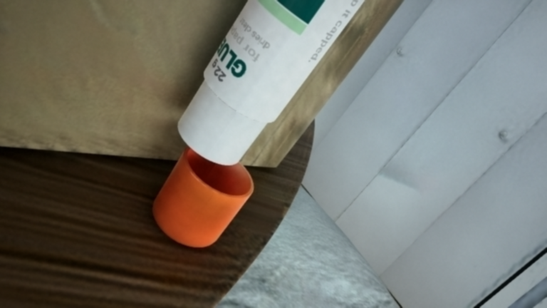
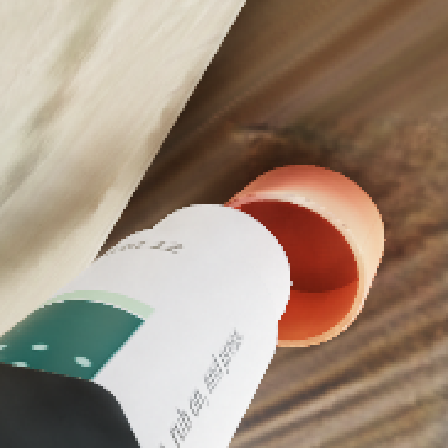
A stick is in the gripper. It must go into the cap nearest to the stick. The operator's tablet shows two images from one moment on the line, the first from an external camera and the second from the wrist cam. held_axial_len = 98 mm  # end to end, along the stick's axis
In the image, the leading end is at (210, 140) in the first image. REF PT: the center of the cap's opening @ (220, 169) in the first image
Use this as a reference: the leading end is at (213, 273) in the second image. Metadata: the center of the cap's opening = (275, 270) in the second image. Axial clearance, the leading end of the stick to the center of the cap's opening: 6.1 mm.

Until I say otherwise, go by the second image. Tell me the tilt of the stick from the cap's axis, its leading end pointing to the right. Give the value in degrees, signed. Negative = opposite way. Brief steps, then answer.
Leading end at (213, 273)
30 mm back along its center line: (155, 343)
If it were straight, that would be at (148, 342)
The difference has a component of 6.4 px to the right
At about 7.6 px/mm, that's 6.4 / 7.6 = 0.8 mm
Its tail end leans asin(0.8 / 30) = 2° that way, so its leading end points to the left
Answer: -2
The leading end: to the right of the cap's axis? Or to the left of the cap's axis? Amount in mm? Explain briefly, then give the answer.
Leading end at (213, 273), cap at (275, 270)
Gap along the axis ≈ 6.1 mm
Pushed straight in, it lands at (223, 262)
Its miss has a component of 53.4 px to the left
Scale that way ≈ 6.43 px/mm
Offset = 53.4 / 6.43 = 8.3 mm
Answer: left, 8.3 mm
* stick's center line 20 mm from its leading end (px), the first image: (242, 92)
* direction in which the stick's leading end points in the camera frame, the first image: [-0.56, 0.72, 0.42]
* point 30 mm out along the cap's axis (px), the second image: (225, 338)
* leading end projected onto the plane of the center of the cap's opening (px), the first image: (201, 153)
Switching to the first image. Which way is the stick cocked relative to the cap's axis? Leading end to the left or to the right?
left
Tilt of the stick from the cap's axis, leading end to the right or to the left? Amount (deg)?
left, 2°
